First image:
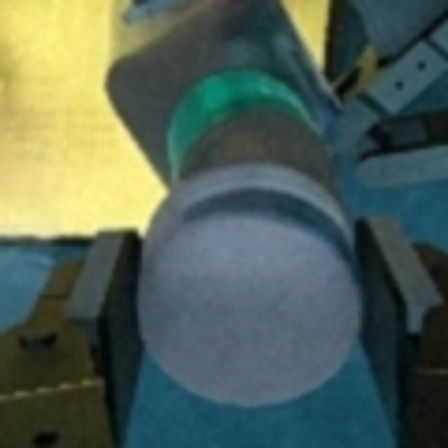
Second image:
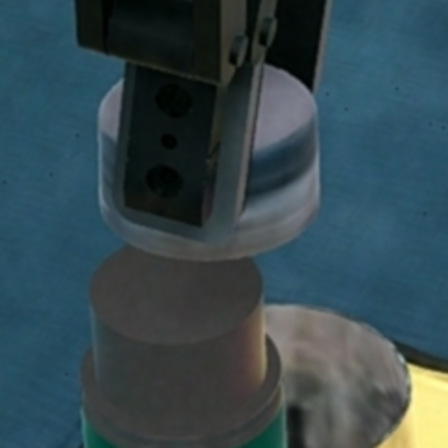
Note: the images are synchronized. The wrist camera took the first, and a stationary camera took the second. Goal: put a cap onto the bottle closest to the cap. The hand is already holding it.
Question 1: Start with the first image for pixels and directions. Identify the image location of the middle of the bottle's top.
(275, 236)
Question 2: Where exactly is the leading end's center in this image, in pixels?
(247, 253)
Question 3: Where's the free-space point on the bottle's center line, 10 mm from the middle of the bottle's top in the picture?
(283, 260)
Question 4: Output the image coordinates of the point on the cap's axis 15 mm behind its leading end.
(249, 298)
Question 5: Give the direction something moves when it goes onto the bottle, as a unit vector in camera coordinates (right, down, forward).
[-0.09, -0.31, 0.95]
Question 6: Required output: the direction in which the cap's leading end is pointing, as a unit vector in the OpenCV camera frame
[0.02, -0.33, 0.94]
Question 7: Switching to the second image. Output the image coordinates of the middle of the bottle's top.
(175, 287)
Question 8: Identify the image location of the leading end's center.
(210, 204)
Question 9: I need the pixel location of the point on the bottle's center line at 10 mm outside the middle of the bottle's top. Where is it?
(173, 243)
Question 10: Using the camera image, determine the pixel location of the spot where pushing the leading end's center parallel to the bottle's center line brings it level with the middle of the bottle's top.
(213, 266)
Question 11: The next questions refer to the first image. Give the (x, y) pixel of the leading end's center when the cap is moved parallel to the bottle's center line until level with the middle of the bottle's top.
(238, 219)
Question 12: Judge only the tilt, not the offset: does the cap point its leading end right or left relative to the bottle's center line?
right
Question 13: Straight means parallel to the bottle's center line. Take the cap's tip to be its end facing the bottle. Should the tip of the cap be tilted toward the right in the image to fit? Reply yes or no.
no
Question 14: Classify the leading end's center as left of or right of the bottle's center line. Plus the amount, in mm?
6.3 mm left
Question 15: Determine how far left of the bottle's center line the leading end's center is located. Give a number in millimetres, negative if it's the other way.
+6.3
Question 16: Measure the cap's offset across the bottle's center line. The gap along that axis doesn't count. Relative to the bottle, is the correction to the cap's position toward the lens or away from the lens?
Away from the lens
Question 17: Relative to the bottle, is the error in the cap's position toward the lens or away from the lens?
Toward the lens
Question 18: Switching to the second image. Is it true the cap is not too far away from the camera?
No
